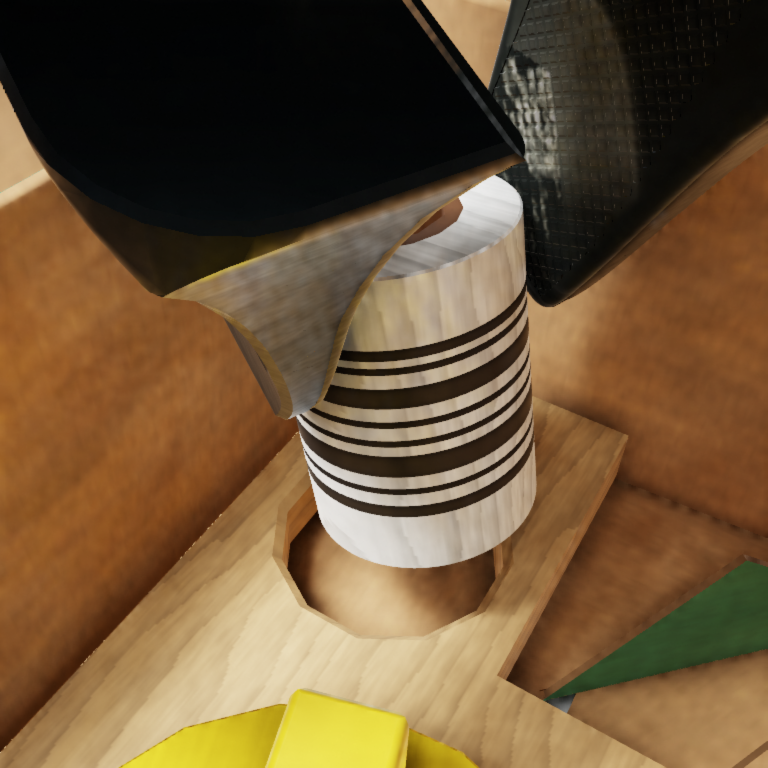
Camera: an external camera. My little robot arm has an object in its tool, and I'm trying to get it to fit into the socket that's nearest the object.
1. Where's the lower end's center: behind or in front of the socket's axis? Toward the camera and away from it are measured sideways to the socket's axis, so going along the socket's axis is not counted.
In front
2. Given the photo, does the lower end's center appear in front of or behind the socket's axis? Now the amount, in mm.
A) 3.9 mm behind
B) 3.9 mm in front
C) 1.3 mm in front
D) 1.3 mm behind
C
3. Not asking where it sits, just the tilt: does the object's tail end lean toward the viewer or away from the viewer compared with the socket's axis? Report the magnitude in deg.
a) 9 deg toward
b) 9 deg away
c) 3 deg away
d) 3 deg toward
b
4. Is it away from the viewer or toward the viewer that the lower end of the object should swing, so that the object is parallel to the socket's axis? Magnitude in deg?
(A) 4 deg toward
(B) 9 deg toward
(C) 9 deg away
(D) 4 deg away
C
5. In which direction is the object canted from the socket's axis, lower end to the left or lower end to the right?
Right
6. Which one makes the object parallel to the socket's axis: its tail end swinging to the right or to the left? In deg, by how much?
10 deg right
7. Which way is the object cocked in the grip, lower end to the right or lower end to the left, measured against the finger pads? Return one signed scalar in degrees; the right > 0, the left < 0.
0
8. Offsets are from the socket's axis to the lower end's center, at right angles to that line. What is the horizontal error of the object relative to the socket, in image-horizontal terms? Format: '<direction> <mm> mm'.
right 4.7 mm
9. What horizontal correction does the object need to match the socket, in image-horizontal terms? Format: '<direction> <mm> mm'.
left 4.7 mm
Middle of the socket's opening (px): x=393, y=533
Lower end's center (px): x=425, y=488
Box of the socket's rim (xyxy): [277, 447, 508, 636]
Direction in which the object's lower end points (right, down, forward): [0.13, 0.82, 0.56]
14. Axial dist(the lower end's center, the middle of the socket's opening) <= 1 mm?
No
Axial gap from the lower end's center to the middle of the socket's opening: 14.1 mm
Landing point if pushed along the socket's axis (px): x=420, y=541
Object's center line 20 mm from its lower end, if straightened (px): x=434, y=397
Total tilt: 13 deg
